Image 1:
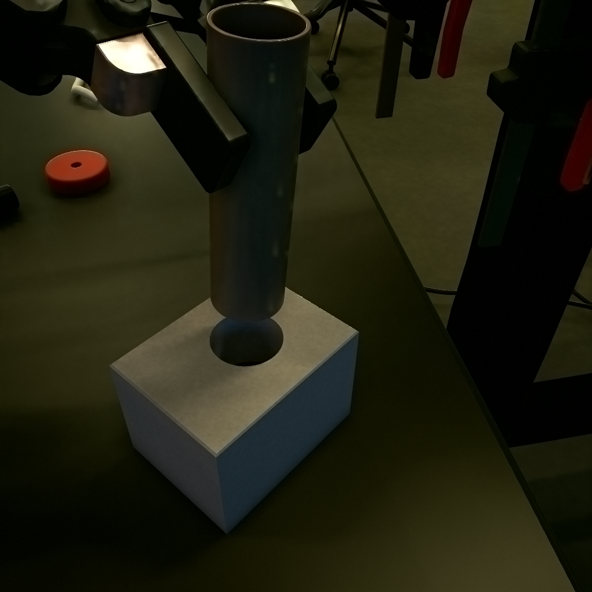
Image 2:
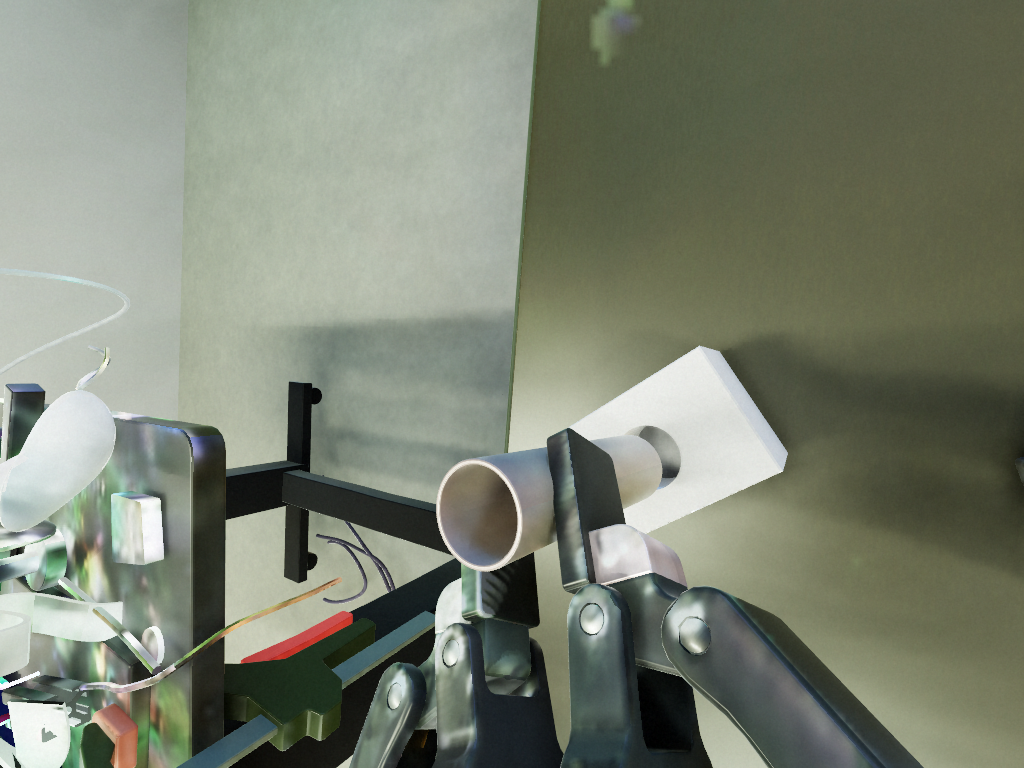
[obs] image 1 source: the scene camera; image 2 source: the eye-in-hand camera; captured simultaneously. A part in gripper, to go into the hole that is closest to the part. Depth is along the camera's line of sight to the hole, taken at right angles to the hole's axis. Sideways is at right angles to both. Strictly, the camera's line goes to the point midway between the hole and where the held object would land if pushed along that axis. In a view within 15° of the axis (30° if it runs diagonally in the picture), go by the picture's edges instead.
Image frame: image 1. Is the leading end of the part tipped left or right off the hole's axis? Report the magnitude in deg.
Left, 4 degrees
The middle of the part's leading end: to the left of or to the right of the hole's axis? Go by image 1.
Right
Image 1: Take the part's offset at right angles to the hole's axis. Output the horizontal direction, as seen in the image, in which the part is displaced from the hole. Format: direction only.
right
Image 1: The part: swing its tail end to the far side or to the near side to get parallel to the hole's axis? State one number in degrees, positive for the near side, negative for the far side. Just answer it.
-1
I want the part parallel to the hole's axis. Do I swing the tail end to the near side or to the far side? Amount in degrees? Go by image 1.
Far side, 1 degree
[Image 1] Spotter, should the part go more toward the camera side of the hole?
Yes
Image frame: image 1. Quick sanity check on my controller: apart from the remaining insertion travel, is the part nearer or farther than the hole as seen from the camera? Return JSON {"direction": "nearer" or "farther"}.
{"direction": "farther"}
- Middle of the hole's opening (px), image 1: [246, 338]
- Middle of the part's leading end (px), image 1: [247, 296]
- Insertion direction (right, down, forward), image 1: [-0.01, 0.73, 0.68]
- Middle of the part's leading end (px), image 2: [629, 468]
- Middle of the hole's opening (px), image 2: [647, 457]
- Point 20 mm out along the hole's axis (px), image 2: [632, 465]
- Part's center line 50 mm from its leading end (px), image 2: [563, 488]
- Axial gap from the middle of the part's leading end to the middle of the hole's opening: 18.5 mm
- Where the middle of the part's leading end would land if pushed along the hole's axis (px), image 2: [644, 460]
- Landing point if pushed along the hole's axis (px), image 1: [249, 334]
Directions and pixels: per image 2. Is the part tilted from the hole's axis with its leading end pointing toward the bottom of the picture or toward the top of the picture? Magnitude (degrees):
Down, 4 degrees
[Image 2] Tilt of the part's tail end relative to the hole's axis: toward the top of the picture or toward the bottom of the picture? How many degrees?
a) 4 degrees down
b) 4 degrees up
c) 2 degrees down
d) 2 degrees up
b
